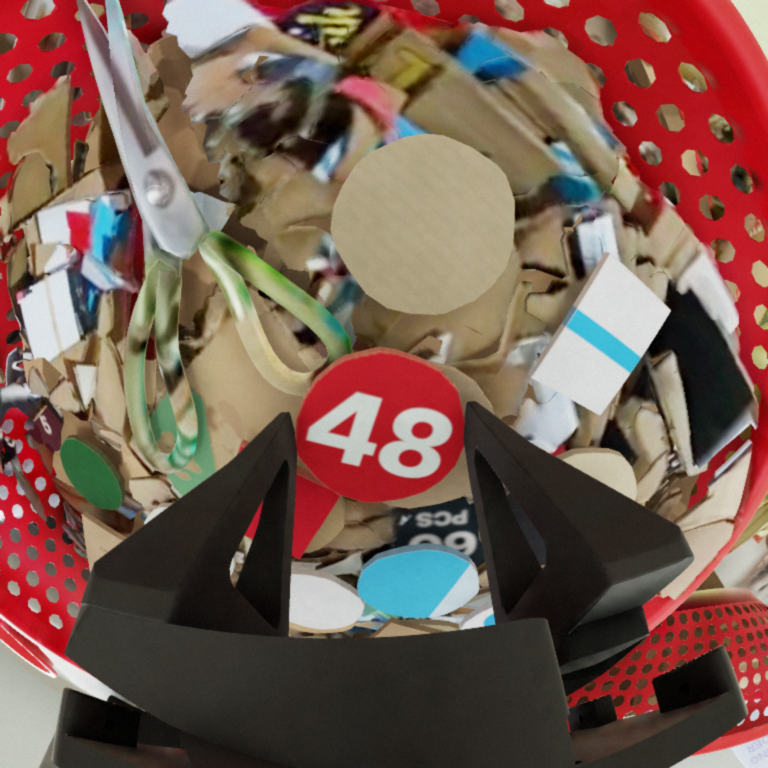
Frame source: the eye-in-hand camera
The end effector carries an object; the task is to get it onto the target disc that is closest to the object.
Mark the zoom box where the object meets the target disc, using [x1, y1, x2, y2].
[220, 220, 580, 580]
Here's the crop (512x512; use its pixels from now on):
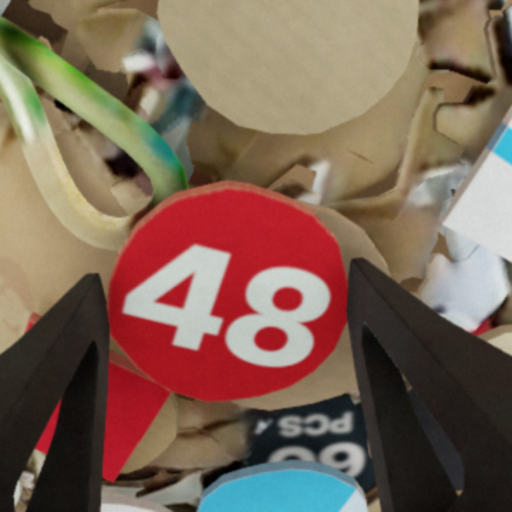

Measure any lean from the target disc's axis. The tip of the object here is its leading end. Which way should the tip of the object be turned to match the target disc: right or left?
Right

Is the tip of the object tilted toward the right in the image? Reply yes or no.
no

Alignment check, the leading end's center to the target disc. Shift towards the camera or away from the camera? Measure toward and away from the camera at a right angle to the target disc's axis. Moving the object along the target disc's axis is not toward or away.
Away

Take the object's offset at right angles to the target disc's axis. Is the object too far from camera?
No

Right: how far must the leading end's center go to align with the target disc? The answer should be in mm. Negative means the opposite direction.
+13
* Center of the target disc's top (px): [280, 318]
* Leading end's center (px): [226, 299]
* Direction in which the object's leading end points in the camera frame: [-0.05, -0.42, 0.91]
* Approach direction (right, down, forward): [0.06, -0.41, 0.91]
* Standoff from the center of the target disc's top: 6 mm
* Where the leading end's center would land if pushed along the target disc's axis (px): [228, 286]
